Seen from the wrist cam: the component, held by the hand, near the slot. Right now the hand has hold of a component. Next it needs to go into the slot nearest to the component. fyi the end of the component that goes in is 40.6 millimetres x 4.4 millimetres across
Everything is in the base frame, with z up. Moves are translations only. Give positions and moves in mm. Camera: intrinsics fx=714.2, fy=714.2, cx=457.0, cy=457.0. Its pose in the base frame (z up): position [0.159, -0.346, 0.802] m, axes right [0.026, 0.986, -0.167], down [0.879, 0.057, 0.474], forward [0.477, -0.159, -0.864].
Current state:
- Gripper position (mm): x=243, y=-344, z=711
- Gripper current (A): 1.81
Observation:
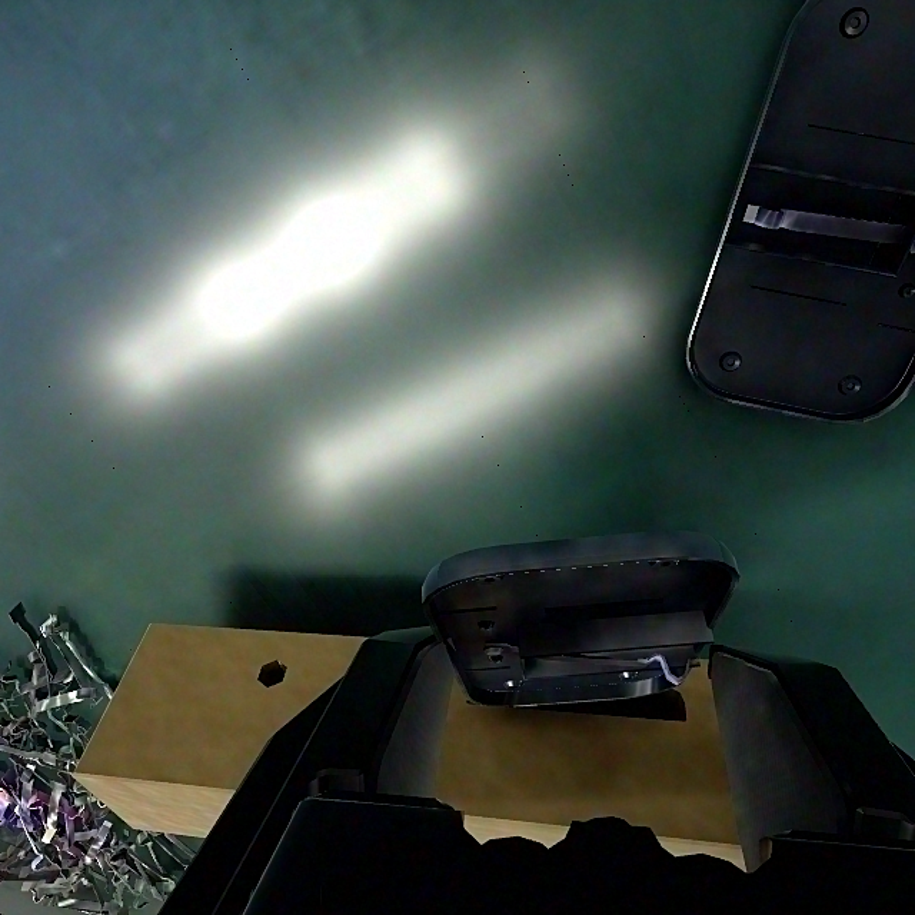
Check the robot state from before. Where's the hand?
x=243, y=-344, z=711

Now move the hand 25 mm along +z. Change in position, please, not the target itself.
x=0, y=0, z=25

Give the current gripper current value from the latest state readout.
1.81 A
